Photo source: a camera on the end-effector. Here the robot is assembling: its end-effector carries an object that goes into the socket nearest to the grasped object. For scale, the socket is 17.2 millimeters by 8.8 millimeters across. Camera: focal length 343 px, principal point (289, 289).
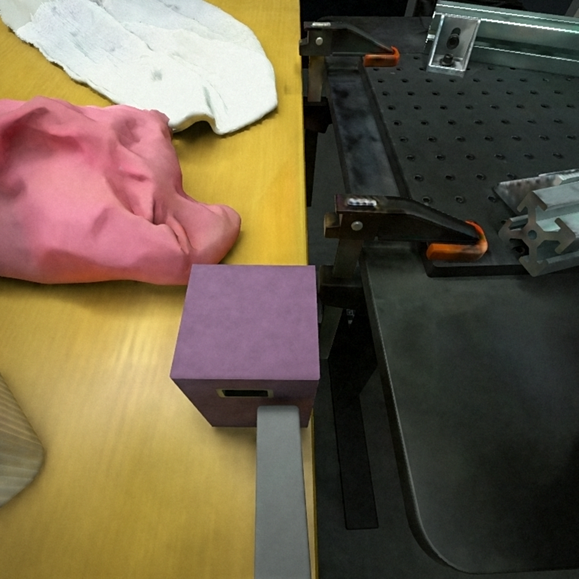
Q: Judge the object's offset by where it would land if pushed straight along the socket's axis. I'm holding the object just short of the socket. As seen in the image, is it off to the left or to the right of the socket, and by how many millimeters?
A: To the right, 12.8 mm
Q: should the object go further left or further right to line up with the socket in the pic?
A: further left
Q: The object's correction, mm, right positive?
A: -12.8 mm
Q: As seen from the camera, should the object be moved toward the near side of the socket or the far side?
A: near
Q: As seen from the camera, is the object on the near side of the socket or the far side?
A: far
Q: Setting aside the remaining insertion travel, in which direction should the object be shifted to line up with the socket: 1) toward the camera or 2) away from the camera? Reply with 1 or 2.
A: 1
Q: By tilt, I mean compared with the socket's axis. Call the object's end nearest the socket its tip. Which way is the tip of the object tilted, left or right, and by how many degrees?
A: Left, 1.8 degrees
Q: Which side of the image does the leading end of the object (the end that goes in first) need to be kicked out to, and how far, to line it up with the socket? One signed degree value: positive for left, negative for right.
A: -1.8°
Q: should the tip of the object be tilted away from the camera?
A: no
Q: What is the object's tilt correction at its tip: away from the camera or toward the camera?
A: The tip needs 16.4° toward the camera.
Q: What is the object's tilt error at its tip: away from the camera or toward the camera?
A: The tip is off by 16.4° away from the camera.
